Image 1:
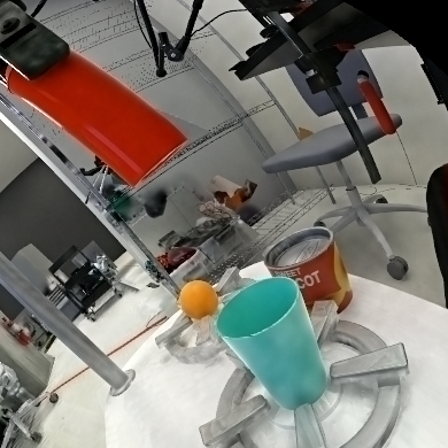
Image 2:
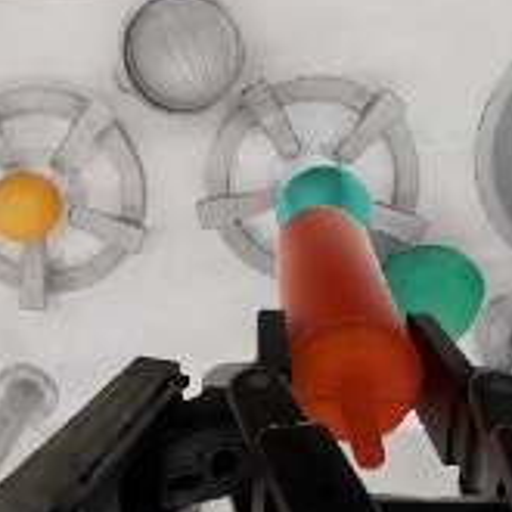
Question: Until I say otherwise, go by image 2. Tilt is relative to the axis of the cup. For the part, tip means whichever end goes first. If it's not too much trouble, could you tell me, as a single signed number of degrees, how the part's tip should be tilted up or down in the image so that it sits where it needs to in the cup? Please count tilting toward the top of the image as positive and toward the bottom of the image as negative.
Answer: -6°
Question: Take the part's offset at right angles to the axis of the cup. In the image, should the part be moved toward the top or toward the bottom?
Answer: Bottom
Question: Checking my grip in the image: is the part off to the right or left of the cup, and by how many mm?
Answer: Left, 9.5 mm
